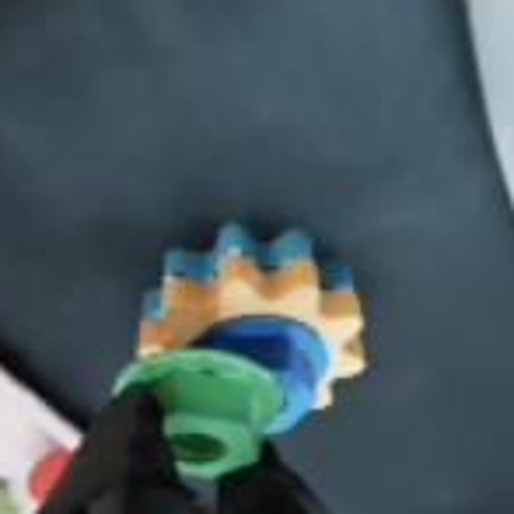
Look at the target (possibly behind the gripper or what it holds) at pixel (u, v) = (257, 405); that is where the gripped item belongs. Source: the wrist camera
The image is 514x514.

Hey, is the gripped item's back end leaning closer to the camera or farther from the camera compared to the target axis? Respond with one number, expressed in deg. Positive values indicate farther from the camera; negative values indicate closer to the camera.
4

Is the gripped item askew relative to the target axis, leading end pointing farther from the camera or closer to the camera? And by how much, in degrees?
Closer, 4 deg

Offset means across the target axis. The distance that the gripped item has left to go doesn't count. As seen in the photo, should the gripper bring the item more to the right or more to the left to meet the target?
It should bring it more to the right.

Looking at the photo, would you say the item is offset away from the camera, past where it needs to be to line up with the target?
No

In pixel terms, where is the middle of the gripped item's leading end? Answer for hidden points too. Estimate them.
x=198, y=395

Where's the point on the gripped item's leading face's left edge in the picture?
x=115, y=392

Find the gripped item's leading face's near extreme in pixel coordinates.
x=194, y=346

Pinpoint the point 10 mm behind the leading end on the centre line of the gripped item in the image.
x=194, y=438

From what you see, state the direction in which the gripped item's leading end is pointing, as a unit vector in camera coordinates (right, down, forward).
[0.13, -0.64, 0.76]

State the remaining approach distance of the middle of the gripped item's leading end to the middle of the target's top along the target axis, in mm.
5.8 mm

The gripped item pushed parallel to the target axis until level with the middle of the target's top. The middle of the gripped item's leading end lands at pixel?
x=199, y=373

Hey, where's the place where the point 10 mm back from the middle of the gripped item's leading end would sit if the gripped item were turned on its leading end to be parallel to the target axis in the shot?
x=197, y=436
